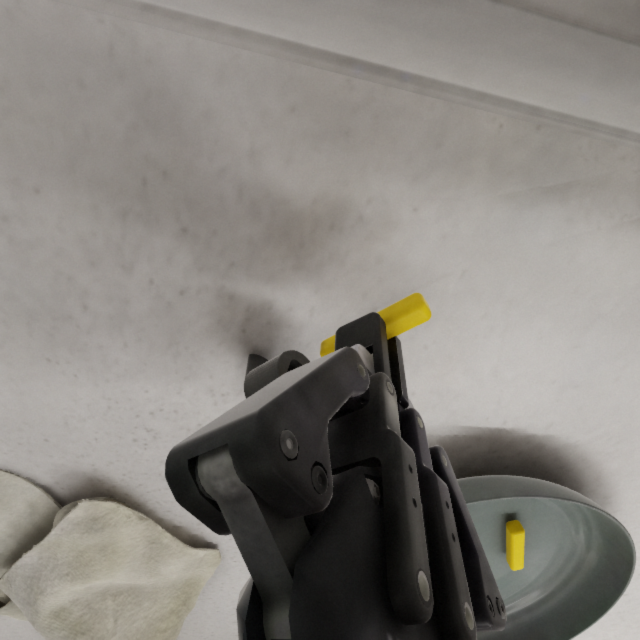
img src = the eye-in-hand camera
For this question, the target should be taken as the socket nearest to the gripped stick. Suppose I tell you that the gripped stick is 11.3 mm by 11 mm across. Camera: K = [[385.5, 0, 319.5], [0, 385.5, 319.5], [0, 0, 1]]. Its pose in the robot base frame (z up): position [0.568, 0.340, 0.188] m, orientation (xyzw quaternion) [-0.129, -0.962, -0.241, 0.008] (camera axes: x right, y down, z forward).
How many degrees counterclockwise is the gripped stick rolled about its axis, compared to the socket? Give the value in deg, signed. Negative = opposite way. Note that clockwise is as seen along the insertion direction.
0
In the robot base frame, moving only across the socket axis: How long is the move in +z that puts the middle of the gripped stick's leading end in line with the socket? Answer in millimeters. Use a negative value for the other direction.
3.3
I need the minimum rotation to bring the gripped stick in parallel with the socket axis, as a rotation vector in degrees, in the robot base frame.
[-3, 12, 7]
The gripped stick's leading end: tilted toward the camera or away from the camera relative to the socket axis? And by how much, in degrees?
14° toward
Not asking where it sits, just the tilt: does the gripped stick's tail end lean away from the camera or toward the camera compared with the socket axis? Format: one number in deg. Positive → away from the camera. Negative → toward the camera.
14
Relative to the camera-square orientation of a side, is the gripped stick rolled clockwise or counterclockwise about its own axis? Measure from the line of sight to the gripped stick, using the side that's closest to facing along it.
Counterclockwise
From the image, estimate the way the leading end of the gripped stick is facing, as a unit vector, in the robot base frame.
[0.92, 0.35, -0.18]
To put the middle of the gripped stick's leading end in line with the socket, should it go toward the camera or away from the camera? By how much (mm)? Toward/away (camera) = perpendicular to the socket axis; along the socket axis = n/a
2.5 mm toward
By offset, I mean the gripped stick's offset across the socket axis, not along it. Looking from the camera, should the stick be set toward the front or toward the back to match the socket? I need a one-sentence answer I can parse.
It should be set toward the front.
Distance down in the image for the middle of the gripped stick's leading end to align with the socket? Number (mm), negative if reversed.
2.6
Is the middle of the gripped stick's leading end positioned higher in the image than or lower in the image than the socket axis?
Higher
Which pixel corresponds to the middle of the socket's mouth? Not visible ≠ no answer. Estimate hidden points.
[298, 374]
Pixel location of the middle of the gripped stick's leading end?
[324, 355]
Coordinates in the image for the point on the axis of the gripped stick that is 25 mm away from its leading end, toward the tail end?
[370, 332]
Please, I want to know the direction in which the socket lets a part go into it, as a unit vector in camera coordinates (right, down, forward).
[-0.70, 0.41, 0.58]
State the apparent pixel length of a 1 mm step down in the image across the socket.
2.0
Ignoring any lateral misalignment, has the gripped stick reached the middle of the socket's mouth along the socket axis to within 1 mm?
No
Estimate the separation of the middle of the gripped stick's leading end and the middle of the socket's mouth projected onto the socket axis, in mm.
17.6
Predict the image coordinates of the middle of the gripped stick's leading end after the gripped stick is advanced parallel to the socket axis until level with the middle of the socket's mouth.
[299, 368]
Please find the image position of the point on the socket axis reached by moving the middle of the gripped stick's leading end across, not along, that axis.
[323, 362]
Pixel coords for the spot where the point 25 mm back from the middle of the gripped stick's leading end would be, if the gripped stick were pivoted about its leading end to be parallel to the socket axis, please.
[365, 334]
